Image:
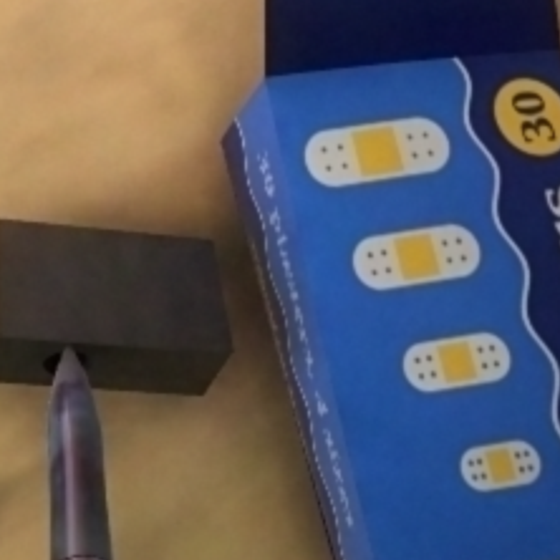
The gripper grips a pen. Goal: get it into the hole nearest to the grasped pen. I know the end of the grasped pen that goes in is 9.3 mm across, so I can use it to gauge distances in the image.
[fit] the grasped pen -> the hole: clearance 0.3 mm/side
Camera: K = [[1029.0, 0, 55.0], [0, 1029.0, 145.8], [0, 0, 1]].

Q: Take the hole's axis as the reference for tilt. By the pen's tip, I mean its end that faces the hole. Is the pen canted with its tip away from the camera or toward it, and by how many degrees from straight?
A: Tip away from the camera, 17°
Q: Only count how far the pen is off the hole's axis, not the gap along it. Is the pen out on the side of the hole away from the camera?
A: No
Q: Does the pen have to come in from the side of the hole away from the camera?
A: No
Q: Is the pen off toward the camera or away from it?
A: toward
